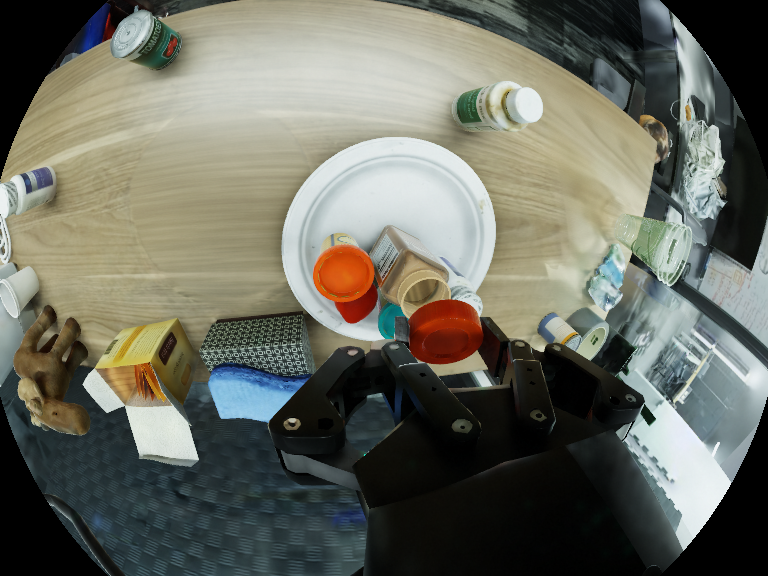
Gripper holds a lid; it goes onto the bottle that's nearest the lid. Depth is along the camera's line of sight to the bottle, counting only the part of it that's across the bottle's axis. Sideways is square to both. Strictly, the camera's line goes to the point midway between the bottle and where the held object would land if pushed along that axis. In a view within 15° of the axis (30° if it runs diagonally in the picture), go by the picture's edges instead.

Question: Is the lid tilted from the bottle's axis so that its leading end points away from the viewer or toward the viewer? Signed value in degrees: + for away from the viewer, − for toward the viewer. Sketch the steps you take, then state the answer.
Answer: Leading end at (443, 325)
10 mm back along its center line: (445, 338)
If it were straight, that would be at (449, 335)
The difference has a component of 0.8 px away from the viewer
At about 1.2 px/mm, that's 0.8 / 1.2 = 0.7 mm
Its tail end leans asin(0.7 / 10) = 4° that way, so its leading end points toward the viewer
Answer: -4
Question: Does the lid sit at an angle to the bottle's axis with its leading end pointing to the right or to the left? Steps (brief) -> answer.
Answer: Leading end at (443, 325)
10 mm back along its center line: (445, 338)
If it were straight, that would be at (449, 335)
The difference has a component of 5.0 px to the left
At about 1.75 px/mm, that's 5.0 / 1.75 = 2.9 mm
Its tail end leans asin(2.9 / 10) = 17° that way, so its leading end points to the right
Answer: right
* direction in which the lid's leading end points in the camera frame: [0.01, -0.65, 0.76]
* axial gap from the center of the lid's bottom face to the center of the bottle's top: 32.8 mm
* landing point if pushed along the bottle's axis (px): (425, 298)
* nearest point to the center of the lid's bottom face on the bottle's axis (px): (444, 328)
